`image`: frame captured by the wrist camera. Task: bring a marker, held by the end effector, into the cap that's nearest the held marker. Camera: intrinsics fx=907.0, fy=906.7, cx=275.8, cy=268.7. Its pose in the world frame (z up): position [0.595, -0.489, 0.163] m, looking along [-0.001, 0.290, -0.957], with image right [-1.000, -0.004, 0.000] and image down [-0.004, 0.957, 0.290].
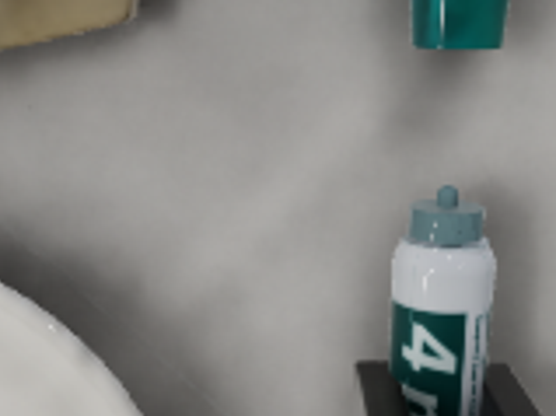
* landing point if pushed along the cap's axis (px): [456, 48]
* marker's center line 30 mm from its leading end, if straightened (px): [438, 350]
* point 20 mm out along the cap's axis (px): [449, 167]
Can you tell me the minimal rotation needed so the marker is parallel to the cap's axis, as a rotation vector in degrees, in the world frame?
[-1, 0, 0]
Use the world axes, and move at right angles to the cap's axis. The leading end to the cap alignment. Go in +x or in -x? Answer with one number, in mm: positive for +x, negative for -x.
-0.5
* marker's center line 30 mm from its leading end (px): [437, 351]
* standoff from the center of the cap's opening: 22.4 mm
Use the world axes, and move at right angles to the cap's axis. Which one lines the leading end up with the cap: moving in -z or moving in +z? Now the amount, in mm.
Unclear from this view: probably between 10.0 mm -z and 2.0 mm +z. I'd look again from closer, or from another side.
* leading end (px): [448, 184]
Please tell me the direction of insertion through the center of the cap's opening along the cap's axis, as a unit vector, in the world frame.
[0.00, -1.00, 0.00]
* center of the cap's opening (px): [456, 47]
